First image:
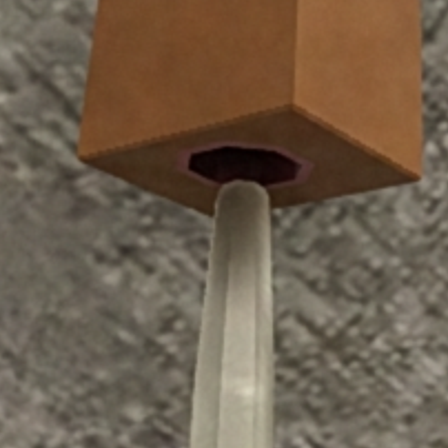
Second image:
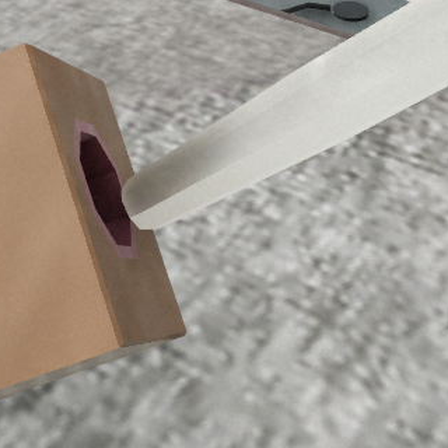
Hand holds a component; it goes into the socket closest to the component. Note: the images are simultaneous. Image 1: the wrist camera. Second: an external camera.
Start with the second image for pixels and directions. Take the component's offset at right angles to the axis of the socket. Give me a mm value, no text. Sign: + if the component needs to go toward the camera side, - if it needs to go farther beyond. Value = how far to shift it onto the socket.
3.2
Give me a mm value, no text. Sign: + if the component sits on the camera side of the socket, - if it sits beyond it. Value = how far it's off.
-3.2
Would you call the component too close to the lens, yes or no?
No
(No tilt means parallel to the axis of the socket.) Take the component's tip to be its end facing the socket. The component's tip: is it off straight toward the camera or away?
Away, by 6.1°.
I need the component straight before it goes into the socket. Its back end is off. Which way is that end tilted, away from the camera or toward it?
Toward the camera.
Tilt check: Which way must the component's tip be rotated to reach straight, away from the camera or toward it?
The tip must be rotated 6.1° toward the camera.
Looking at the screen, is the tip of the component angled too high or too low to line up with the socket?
Too low
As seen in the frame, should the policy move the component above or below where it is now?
Above
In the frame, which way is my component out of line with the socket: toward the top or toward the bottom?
bottom
